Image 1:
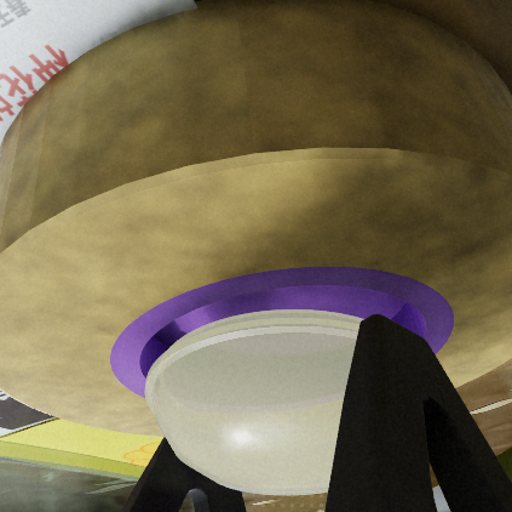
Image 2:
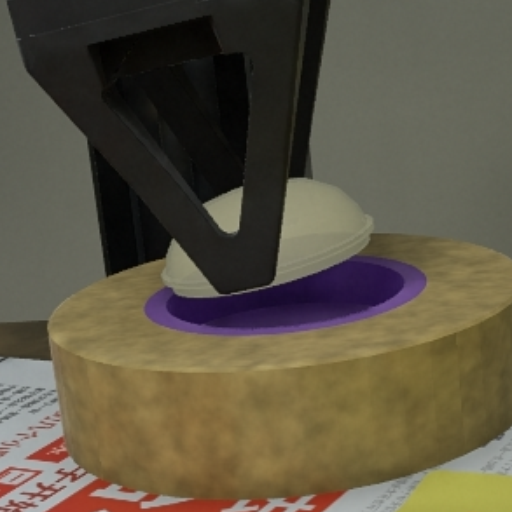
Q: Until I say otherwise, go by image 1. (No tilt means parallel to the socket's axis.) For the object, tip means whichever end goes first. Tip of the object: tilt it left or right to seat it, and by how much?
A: Left by 6°
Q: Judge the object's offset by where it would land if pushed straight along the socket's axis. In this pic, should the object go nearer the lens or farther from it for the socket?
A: Farther
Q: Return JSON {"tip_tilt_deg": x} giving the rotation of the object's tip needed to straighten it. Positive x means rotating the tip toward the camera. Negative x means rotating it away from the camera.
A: {"tip_tilt_deg": 7}
